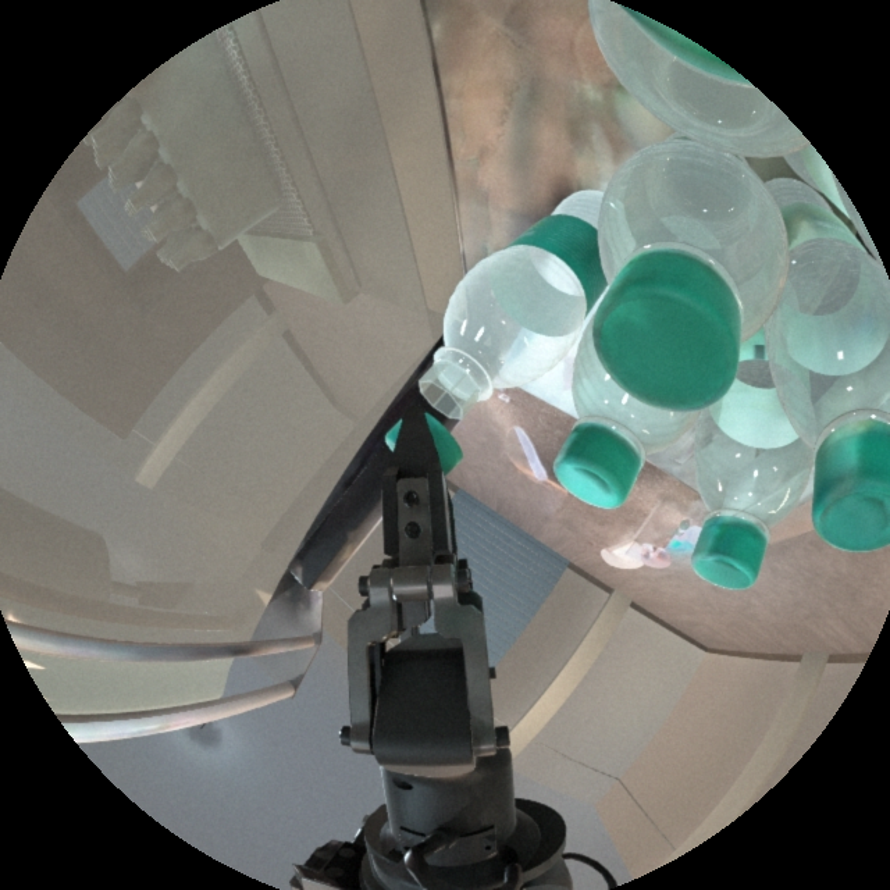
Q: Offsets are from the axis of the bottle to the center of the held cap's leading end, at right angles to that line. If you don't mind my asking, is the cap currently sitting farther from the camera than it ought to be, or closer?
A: farther
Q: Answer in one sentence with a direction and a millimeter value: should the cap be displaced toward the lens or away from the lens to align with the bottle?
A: It should be displaced 4 mm toward the lens.
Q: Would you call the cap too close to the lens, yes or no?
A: No
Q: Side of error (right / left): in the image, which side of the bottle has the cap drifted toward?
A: Right
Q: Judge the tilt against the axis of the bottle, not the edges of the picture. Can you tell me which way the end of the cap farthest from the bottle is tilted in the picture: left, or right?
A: Left
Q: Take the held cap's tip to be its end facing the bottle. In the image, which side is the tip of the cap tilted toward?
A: Right
